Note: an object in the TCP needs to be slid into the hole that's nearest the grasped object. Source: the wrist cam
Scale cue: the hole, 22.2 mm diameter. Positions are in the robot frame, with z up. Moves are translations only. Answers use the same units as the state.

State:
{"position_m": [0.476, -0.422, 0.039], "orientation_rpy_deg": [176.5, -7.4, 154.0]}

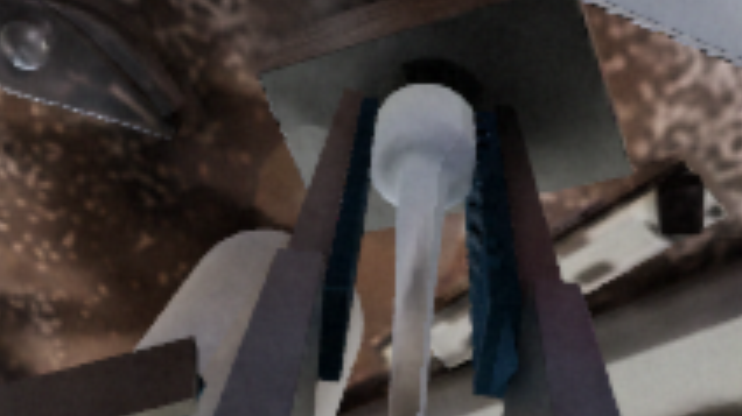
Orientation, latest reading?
[176.5, -7.4, 154.0]
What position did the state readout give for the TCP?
[0.476, -0.422, 0.039]
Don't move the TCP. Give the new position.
[0.476, -0.422, 0.039]
